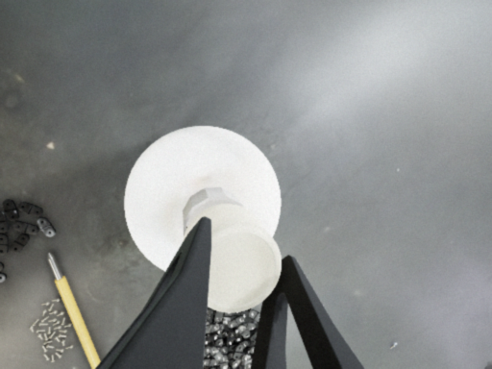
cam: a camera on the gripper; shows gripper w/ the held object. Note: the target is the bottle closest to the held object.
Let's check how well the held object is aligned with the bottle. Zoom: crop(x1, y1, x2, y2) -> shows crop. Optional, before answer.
crop(180, 170, 330, 320)
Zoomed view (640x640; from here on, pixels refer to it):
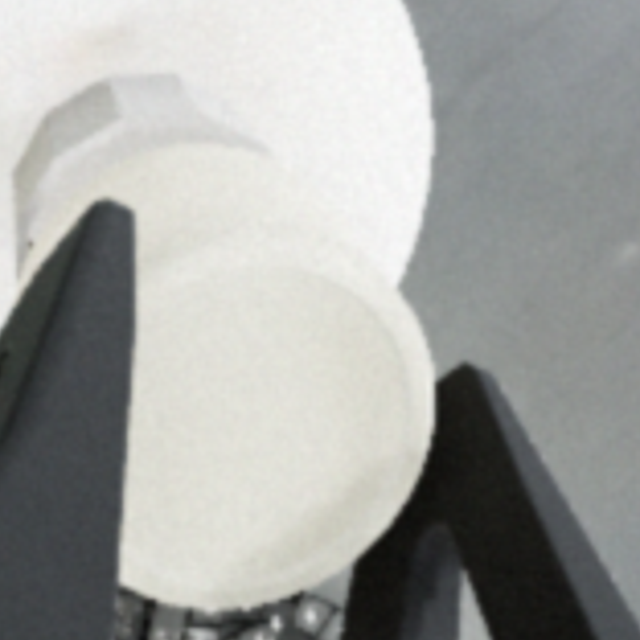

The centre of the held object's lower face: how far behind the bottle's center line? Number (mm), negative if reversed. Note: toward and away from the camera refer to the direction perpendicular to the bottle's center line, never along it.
7.6

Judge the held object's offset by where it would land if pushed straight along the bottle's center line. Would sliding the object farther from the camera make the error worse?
Yes

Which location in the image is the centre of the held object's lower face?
(196, 320)

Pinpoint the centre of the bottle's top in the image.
(163, 255)

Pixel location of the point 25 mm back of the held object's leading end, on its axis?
(246, 430)

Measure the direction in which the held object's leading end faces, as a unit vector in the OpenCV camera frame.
[-0.25, -0.18, 0.95]

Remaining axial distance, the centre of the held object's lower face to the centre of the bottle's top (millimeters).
2.2 mm

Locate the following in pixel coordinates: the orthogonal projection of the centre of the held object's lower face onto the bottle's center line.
(166, 262)

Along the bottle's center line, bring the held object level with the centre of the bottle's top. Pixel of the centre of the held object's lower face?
(192, 312)
